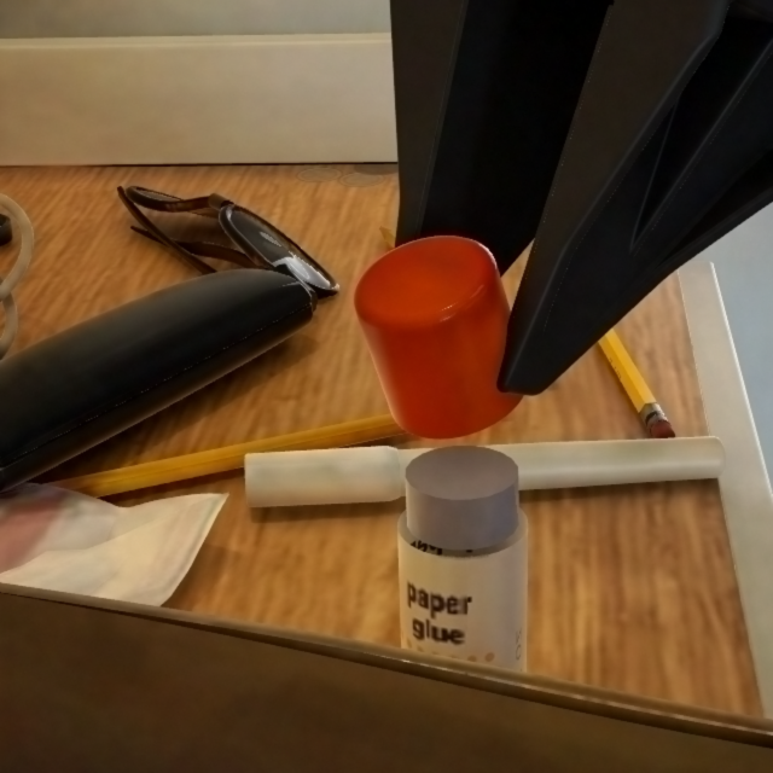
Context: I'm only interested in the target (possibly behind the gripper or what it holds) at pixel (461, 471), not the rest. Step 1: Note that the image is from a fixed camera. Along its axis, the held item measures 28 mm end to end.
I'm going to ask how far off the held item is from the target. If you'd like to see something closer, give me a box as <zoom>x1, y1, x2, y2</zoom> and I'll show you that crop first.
<zoom>260, 230, 630, 600</zoom>
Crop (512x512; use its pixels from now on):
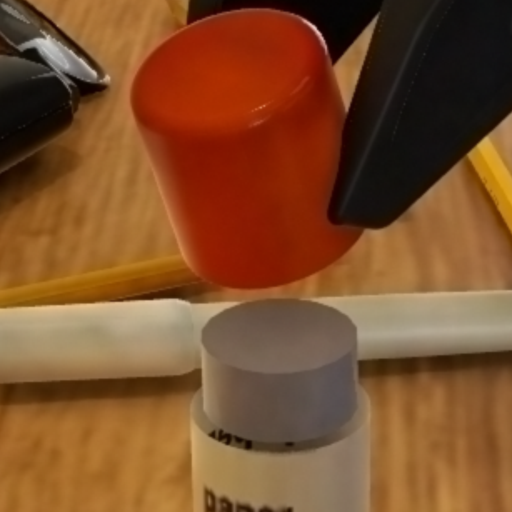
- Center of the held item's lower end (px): (275, 223)
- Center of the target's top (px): (278, 334)
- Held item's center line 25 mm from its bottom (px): (226, 78)
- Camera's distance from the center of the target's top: 31.4 cm
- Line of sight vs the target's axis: 61°
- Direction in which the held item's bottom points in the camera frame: [0.28, 0.75, 0.60]
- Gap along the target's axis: 17.1 mm
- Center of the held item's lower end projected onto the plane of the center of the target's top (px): (278, 334)

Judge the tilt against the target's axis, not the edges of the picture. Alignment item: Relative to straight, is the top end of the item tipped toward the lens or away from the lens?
The top end is tipped 13° toward the lens.

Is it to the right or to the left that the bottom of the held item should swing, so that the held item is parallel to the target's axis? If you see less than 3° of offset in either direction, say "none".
Left

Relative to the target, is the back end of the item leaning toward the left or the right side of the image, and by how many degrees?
Toward the left side, 14 degrees
